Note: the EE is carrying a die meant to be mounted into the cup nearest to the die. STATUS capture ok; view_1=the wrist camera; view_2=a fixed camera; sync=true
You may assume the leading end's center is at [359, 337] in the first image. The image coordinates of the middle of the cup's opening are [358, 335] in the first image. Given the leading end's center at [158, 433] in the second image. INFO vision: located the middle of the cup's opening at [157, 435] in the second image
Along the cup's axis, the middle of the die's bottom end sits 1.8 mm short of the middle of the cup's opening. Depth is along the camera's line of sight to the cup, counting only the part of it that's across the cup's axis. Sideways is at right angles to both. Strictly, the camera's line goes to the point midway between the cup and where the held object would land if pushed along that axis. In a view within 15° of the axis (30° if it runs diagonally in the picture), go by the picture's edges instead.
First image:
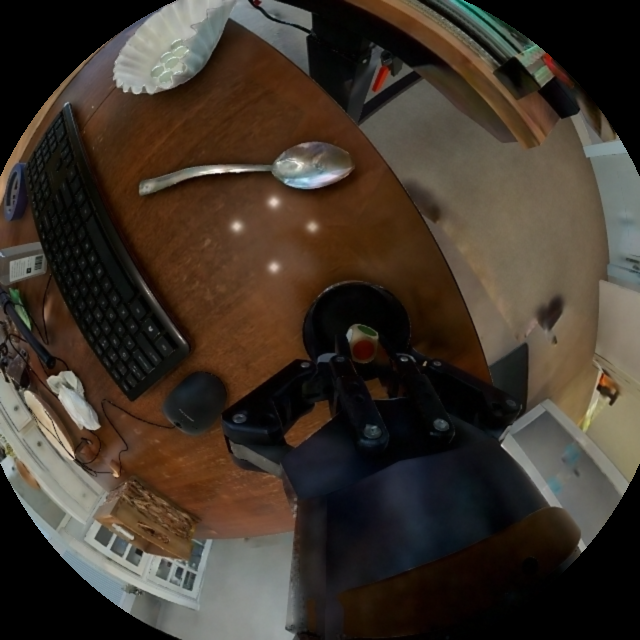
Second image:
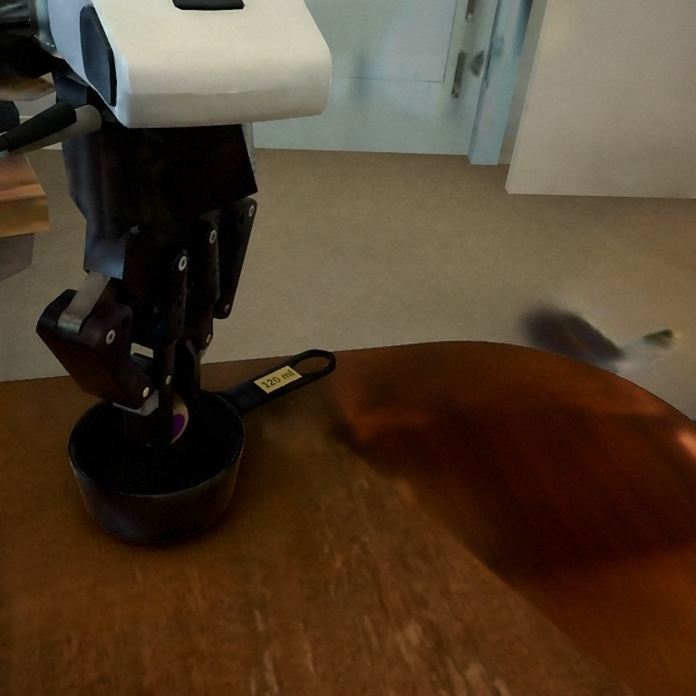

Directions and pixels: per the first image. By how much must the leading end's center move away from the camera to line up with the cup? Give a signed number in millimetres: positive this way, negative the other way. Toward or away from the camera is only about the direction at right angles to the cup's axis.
-0.4
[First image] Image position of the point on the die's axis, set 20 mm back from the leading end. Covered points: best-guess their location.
[363, 349]
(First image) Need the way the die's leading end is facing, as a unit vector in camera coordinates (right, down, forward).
[0.01, -0.34, 0.94]
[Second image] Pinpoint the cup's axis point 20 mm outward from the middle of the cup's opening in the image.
[156, 404]
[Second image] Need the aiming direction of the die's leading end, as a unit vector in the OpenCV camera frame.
[-0.12, 0.79, 0.60]
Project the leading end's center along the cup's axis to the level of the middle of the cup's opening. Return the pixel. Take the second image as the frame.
[158, 435]
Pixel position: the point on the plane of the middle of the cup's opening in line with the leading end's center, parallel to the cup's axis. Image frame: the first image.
[358, 336]
